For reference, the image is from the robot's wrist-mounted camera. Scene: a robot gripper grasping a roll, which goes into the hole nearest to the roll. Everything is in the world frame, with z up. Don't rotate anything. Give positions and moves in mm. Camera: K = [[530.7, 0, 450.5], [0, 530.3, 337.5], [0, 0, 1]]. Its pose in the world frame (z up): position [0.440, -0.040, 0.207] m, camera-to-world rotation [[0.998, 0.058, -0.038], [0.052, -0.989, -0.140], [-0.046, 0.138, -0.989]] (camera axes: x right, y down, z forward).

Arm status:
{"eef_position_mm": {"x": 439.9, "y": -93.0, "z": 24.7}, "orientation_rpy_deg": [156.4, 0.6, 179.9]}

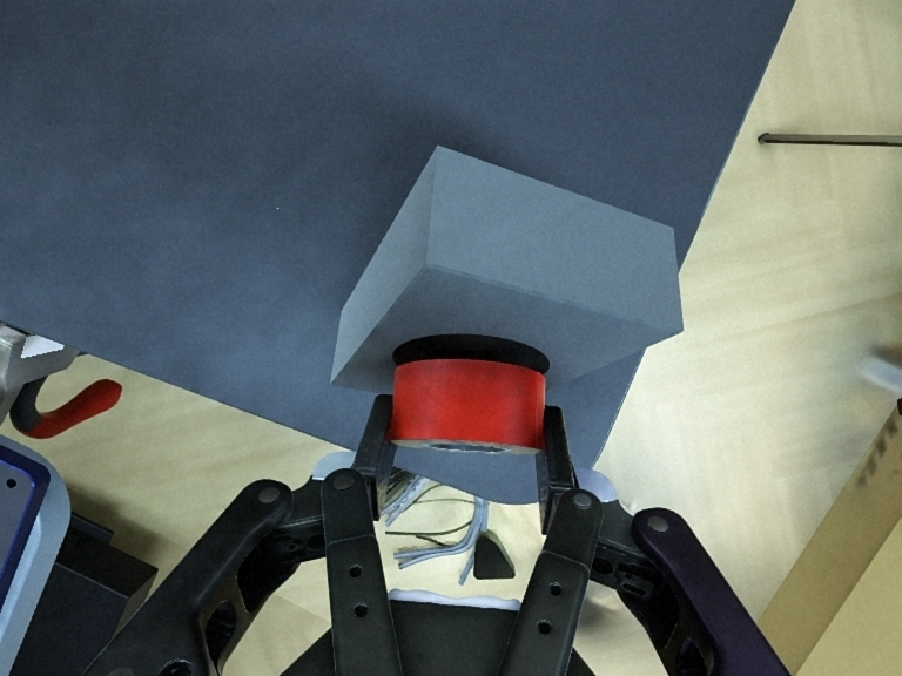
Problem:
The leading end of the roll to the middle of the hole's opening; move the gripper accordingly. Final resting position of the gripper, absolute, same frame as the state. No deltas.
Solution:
{"x": 439.9, "y": -88.1, "z": 27.8}
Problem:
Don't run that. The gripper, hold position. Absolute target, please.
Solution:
{"x": 439.9, "y": -93.0, "z": 24.7}
